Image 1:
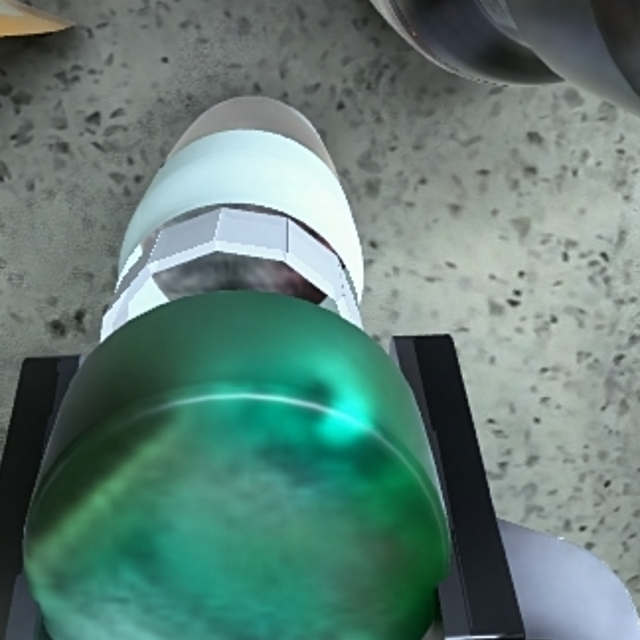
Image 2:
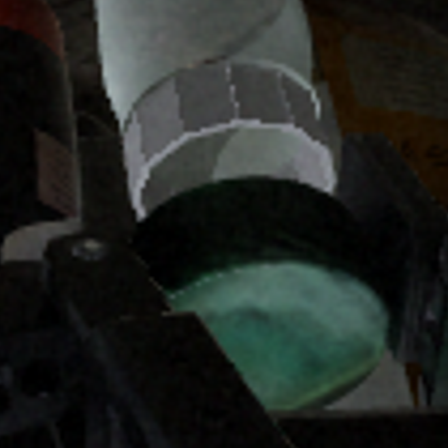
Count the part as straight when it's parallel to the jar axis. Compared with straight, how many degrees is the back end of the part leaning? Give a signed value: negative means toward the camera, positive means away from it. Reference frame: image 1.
+6°

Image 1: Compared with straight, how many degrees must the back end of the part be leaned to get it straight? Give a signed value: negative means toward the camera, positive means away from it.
-6°

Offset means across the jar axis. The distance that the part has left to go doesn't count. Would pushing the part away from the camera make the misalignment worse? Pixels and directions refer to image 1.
Yes

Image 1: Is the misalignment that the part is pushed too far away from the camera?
Yes

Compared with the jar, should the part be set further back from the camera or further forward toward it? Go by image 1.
Further forward

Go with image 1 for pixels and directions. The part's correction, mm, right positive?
-2 mm

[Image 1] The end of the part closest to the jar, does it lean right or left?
It leans left.

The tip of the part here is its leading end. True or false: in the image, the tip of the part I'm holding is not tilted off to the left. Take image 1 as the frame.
False
